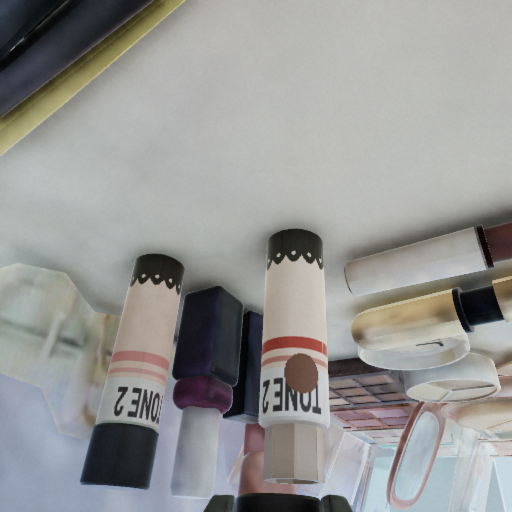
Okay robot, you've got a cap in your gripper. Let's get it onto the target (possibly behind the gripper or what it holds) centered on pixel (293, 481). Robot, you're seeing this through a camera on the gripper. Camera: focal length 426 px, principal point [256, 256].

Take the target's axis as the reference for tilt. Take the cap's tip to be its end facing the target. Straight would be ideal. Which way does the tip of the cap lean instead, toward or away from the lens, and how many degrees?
Away from the lens, 2°
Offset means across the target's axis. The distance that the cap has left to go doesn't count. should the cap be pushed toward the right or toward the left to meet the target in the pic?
toward the right
